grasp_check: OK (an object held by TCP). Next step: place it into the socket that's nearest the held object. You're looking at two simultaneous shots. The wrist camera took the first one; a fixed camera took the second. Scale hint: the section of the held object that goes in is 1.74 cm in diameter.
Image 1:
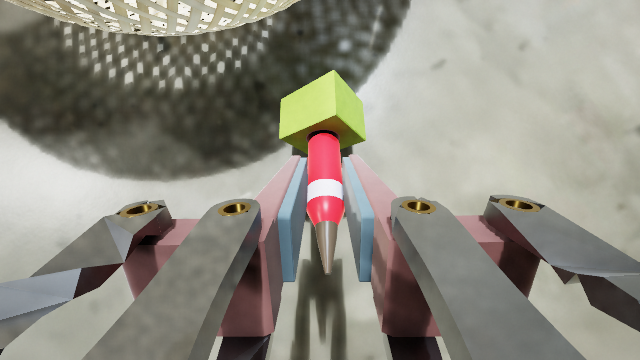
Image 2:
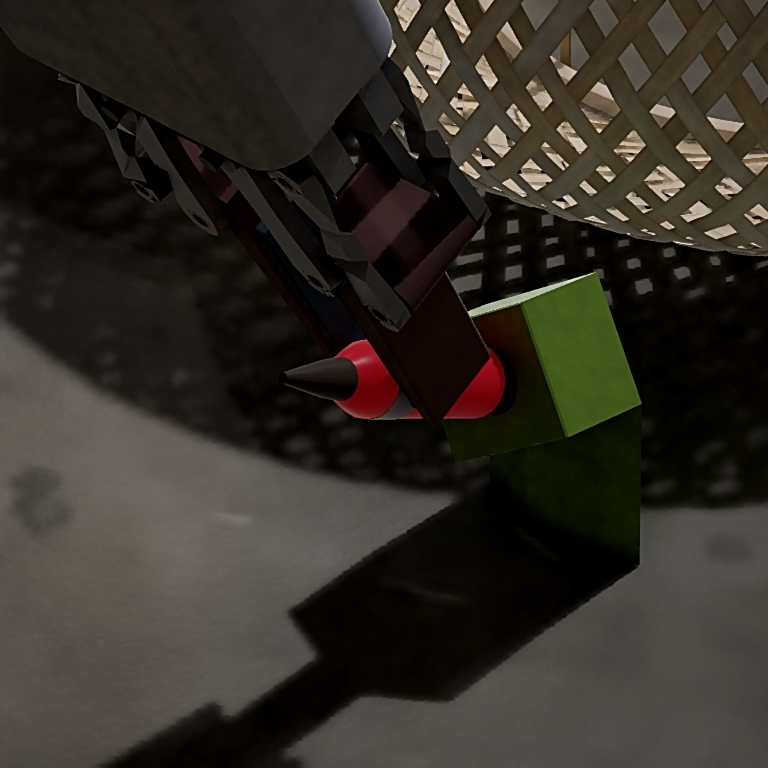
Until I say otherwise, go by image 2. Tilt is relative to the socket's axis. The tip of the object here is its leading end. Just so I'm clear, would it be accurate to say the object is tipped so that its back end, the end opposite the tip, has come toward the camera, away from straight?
Yes
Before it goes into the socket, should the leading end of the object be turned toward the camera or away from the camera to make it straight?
toward
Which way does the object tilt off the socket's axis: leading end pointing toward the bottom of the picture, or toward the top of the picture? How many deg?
14 degrees down
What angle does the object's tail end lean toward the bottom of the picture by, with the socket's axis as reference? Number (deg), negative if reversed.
-14
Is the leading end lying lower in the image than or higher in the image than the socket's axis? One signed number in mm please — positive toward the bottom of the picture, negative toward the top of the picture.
-0.2
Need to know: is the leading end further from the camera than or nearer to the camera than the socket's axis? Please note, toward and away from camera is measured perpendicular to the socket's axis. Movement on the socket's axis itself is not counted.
Nearer
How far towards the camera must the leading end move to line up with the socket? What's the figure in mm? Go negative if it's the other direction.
-0.6
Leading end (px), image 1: [323, 143]
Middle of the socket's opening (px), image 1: [322, 138]
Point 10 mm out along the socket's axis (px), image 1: [323, 154]
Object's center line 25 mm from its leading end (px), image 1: [324, 177]
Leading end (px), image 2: [479, 380]
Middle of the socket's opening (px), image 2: [487, 378]
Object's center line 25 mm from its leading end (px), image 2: [414, 380]
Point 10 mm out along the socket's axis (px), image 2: [459, 390]
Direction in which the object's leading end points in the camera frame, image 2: [0.61, 0.01, 0.79]
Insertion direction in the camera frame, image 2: [0.68, -0.28, 0.67]
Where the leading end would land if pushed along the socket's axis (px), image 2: [488, 376]
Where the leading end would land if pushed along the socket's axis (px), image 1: [323, 137]
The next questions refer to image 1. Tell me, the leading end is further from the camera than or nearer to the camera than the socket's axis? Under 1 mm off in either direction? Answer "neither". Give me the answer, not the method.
neither
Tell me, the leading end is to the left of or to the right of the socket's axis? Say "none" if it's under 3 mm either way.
none
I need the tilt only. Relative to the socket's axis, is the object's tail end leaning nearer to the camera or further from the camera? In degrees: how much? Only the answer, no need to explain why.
18 degrees nearer
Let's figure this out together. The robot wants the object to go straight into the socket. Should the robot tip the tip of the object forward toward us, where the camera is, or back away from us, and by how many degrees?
Forward toward us, 18 degrees.
